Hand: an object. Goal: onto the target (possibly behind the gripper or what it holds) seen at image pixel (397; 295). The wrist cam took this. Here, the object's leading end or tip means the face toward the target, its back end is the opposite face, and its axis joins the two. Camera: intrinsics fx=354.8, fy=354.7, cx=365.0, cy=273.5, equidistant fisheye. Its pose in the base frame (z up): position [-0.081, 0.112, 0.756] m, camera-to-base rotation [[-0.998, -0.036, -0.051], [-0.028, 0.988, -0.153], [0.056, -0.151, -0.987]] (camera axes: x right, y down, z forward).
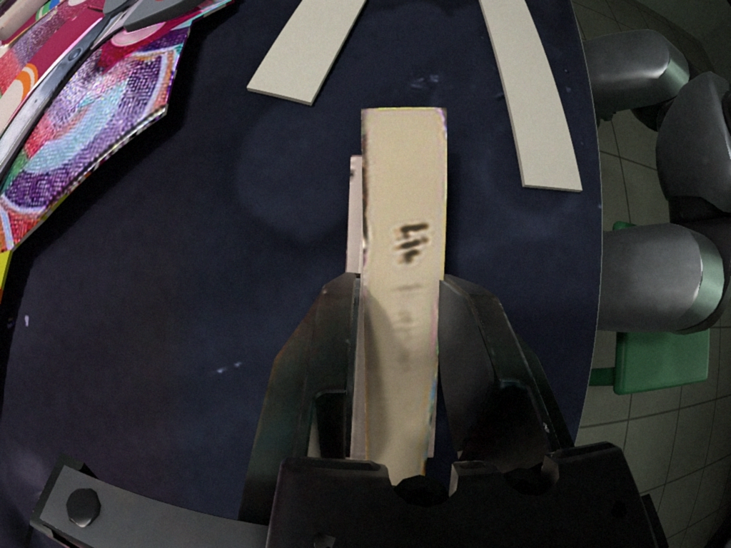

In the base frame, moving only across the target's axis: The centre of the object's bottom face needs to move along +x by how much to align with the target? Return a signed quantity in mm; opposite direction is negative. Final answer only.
-1.5

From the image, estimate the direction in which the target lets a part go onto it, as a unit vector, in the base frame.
[0.00, 0.00, -1.00]

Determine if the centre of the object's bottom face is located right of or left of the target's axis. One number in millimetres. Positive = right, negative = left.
-1.5

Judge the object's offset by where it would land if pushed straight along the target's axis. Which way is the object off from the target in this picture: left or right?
left

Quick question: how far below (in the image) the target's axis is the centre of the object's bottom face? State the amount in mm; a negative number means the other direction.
+1.2

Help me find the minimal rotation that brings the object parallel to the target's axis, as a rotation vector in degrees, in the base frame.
[2, -3, 0]

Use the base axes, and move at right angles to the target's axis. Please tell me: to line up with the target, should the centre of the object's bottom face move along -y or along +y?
-y

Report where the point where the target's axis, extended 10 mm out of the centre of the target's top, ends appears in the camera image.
(402, 292)

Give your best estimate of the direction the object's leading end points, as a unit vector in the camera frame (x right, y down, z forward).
[-0.01, 0.11, 0.99]

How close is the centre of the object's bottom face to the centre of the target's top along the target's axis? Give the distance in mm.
Unclear when looking along the axis: probably 5 to 18 mm. A side view would help.

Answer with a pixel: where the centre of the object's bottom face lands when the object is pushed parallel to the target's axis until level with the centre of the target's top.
(393, 298)

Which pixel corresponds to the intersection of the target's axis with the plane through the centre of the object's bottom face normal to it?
(405, 290)
